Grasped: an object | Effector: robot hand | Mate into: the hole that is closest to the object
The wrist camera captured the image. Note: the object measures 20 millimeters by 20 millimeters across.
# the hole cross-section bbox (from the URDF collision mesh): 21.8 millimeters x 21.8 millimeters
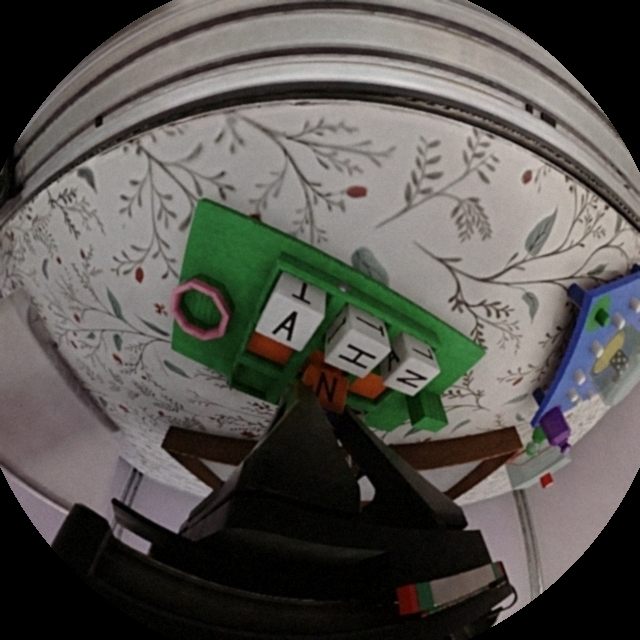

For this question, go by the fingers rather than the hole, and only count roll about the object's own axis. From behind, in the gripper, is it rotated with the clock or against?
against
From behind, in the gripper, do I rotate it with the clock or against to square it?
with
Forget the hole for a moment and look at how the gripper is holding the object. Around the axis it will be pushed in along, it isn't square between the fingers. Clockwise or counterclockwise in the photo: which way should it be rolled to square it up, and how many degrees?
clockwise, 13 degrees
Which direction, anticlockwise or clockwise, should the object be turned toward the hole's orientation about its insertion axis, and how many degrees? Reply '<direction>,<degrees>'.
clockwise,6
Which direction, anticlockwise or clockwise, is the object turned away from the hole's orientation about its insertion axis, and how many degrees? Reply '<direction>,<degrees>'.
anticlockwise,6
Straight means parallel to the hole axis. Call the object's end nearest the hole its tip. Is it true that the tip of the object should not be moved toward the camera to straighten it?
Yes
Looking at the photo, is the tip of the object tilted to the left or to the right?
To the right.
